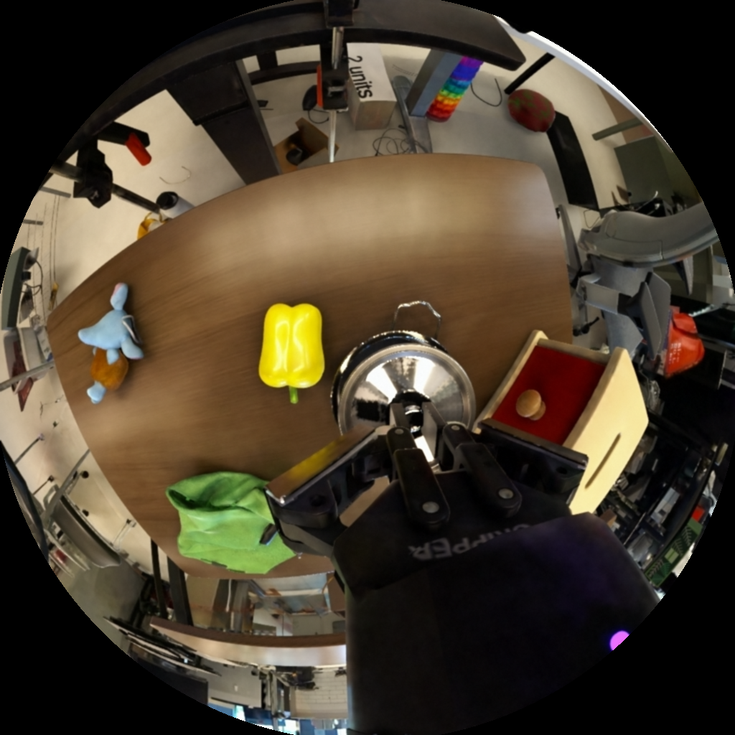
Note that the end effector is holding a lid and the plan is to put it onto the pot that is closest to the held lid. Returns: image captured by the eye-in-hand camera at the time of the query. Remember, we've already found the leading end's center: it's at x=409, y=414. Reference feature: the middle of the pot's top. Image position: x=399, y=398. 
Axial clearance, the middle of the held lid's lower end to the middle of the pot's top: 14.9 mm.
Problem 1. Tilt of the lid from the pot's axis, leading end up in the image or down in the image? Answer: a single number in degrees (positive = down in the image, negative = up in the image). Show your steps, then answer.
Leading end at x=409, y=414
10 mm back along its center line: x=411, y=418
If it were straight, that would be at x=413, y=420
The difference has a component of 2.6 px up in the image
At about 1.35 px/mm, that's 2.6 / 1.35 = 1.9 mm
Its rear end leans asin(1.9 / 10) = 11° that way, so its leading end points down in the image
=> 11
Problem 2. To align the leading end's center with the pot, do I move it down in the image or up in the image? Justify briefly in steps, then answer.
Leading end at x=409, y=414, pot at x=399, y=398
Gap along the axis ≈ 14.9 mm
Pushed straight on, it lands at x=403, y=406
Its miss has a component of 7.9 px down in the image
Scale that way ≈ 1.24 px/mm
Offset = 7.9 / 1.24 = 6.4 mm
=> Up
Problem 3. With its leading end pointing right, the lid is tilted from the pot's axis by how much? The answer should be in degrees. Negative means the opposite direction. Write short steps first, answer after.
Leading end at x=409, y=414
10 mm back along its center line: x=411, y=418
If it were straight, that would be at x=413, y=420
The difference has a component of 1.8 px left
At about 1.44 px/mm, that's 1.8 / 1.44 = 1.2 mm
Its rear end leans asin(1.2 / 10) = 7° that way, so its leading end points right
=> 7
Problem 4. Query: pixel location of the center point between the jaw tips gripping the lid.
x=411, y=416
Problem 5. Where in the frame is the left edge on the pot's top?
x=330, y=402
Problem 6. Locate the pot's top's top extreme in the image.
x=401, y=329
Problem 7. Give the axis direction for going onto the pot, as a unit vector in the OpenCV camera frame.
[-0.15, -0.26, 0.95]
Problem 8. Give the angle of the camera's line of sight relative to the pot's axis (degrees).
27°
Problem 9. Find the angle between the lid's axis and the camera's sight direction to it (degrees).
18°
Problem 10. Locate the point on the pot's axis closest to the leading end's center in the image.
x=404, y=406
